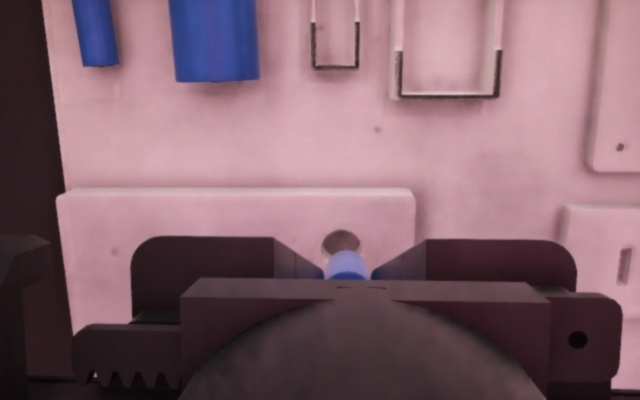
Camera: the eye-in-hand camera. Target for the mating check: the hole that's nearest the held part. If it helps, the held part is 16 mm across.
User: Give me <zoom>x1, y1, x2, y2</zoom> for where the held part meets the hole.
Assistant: <zoom>280, 190, 400, 310</zoom>
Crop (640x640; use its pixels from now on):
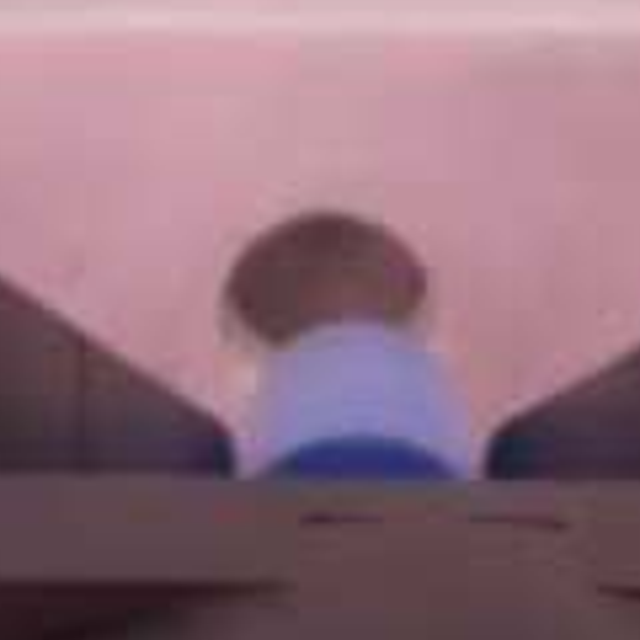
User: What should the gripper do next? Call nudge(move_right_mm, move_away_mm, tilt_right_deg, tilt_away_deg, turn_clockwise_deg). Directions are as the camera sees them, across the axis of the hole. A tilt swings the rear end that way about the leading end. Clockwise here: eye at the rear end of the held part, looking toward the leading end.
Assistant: nudge(-1.7, -1.6, 0, 12, 0)
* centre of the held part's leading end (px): [355, 430]
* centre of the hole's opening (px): [327, 318]
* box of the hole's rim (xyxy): [219, 214, 436, 420]
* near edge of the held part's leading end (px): [350, 320]
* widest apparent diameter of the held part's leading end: 221 px
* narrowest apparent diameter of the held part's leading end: 218 px
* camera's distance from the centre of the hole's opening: 22.6 cm
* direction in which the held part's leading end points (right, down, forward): [0.04, -0.03, 1.00]
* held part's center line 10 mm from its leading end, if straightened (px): [358, 484]
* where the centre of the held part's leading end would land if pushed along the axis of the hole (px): [350, 336]
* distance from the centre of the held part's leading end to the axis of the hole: 2.3 mm
